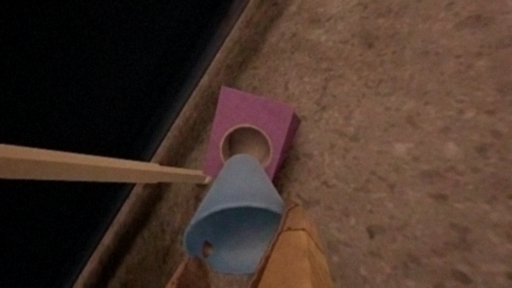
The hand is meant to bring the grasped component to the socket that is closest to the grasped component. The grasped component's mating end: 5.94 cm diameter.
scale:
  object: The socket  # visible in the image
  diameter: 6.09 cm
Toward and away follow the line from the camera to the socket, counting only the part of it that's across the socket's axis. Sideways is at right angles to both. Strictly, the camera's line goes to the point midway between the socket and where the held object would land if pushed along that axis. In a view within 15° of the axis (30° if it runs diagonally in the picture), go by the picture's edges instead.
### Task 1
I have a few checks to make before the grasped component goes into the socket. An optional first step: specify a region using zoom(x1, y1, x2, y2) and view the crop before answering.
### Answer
zoom(120, 80, 310, 270)
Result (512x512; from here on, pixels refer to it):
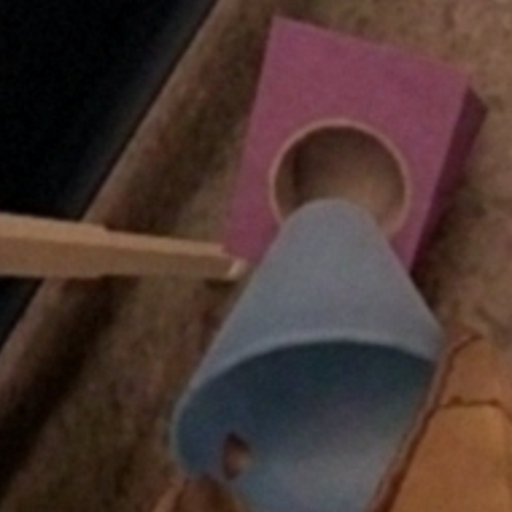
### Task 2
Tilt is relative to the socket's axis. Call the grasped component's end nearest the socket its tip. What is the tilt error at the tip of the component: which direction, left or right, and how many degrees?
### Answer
Left, 14.1°
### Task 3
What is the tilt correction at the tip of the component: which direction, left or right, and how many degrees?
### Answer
Right, 14.1°
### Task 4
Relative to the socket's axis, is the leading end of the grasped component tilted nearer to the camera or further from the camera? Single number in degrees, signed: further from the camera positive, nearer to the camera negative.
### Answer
-12.8
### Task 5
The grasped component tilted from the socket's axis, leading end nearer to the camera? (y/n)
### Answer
Yes
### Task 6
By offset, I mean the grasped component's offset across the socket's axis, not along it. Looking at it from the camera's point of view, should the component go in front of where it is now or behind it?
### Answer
front
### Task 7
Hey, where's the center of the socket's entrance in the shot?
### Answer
(339, 190)
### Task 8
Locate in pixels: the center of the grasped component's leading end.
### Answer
(330, 237)
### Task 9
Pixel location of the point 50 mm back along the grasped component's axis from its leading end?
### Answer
(330, 324)
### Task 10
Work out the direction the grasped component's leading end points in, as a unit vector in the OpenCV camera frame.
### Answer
[-0.07, -0.48, 0.87]
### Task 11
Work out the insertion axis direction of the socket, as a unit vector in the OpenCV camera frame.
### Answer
[0.07, -0.20, 0.98]
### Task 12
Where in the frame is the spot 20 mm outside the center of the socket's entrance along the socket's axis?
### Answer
(333, 202)
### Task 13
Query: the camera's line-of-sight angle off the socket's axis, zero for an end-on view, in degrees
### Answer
15.6°
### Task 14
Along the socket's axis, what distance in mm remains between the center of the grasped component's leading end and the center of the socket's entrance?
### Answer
Unclear at this size: about 14 to 37 mm. A closer look would help.
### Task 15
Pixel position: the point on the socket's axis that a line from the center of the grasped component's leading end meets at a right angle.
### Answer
(334, 200)
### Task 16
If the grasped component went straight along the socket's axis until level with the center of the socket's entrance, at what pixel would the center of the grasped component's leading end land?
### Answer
(335, 225)
